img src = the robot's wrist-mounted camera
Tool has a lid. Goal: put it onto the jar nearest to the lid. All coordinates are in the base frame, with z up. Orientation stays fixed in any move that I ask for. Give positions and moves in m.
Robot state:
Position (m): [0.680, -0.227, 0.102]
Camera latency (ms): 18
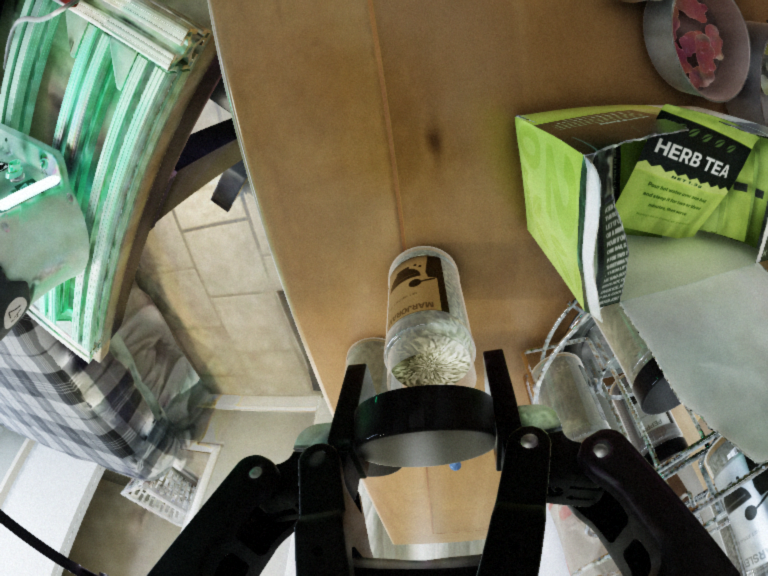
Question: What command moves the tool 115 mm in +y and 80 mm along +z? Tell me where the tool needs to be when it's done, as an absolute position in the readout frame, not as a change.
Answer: [0.680, -0.112, 0.182]
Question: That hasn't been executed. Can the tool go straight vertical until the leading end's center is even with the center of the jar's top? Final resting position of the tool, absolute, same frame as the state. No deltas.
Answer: [0.680, -0.227, 0.055]
